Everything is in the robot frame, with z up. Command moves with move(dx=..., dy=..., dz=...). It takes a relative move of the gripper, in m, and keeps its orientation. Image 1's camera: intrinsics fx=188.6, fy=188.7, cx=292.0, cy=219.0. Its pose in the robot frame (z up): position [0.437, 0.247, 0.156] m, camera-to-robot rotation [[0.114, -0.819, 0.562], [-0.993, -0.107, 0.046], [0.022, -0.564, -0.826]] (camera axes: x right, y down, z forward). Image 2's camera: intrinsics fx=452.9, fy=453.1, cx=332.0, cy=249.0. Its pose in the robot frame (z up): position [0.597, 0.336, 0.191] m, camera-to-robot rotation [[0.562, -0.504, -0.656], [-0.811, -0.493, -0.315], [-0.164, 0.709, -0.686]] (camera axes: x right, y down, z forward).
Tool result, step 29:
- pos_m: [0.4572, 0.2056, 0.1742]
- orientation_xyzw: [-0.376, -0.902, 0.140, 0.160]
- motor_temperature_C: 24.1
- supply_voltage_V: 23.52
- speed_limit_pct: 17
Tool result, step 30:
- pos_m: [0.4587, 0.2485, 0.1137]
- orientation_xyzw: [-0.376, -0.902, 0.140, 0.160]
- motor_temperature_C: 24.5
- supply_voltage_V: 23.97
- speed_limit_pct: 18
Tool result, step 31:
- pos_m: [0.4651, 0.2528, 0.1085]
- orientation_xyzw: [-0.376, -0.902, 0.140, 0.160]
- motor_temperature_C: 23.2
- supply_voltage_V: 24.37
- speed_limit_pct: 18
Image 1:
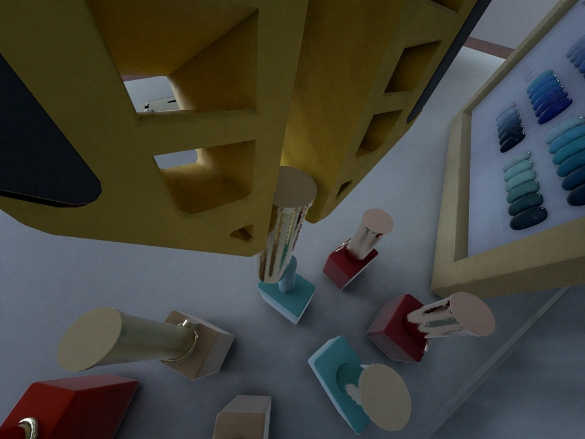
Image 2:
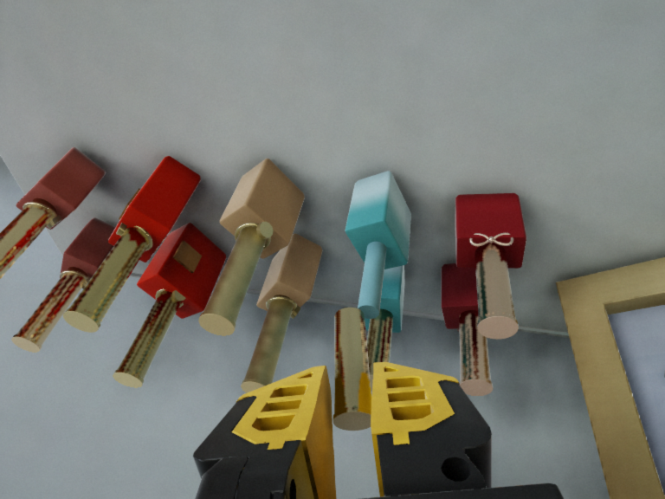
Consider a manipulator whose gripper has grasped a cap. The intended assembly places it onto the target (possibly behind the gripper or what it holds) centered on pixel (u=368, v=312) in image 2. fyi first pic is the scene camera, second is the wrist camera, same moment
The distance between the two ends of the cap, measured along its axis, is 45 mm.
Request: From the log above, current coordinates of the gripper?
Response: [0.4651, 0.2528, 0.1085]
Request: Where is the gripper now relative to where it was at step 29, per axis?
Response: [0.0079, 0.0472, -0.0657]
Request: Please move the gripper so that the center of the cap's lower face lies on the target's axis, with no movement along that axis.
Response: move(dx=0.0046, dy=-0.0058, dz=0.0000)
